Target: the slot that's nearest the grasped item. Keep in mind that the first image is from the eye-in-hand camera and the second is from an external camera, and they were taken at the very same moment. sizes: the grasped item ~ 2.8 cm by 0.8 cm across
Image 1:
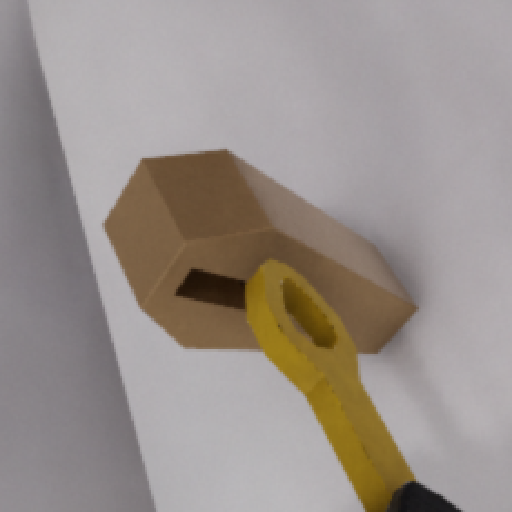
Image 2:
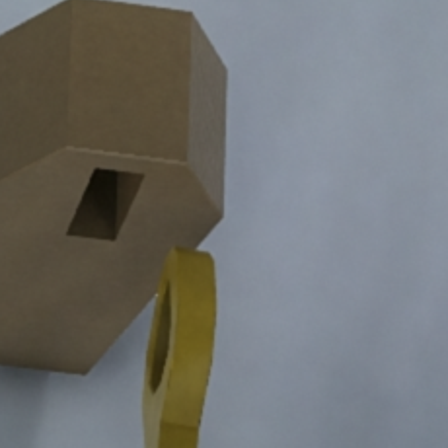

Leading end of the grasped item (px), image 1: (269, 270)
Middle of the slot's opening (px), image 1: (226, 292)
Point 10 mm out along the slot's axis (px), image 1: (239, 316)
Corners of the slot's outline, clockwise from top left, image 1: (192, 267), (275, 289), (257, 313), (173, 295)
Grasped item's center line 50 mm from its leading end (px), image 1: (349, 417)
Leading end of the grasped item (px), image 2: (188, 254)
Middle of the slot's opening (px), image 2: (105, 205)
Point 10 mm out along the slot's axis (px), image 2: (103, 248)
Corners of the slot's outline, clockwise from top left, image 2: (94, 167), (145, 174), (114, 241), (65, 234)
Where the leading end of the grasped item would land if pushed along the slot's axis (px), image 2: (189, 212)
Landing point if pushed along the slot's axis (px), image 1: (255, 246)

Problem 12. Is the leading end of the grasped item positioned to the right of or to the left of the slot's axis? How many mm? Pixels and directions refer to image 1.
Right, 13.3 mm

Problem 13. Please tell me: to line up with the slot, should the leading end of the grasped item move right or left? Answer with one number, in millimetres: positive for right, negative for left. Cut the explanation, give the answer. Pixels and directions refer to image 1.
-13.3

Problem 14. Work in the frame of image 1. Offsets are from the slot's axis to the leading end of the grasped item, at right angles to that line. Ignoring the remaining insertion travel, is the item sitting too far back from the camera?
No.

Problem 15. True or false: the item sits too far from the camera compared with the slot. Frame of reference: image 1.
False

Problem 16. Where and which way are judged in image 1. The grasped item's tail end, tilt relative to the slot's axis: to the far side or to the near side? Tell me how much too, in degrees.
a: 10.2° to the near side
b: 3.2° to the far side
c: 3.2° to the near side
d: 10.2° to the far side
b

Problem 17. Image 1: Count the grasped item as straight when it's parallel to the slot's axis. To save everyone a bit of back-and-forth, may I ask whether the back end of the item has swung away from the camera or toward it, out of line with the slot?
Away

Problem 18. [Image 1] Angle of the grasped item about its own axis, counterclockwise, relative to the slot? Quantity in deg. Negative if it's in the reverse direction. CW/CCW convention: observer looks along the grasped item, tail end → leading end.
-1.4

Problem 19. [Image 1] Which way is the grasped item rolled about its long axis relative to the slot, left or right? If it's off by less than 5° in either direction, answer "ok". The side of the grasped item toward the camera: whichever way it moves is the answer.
ok
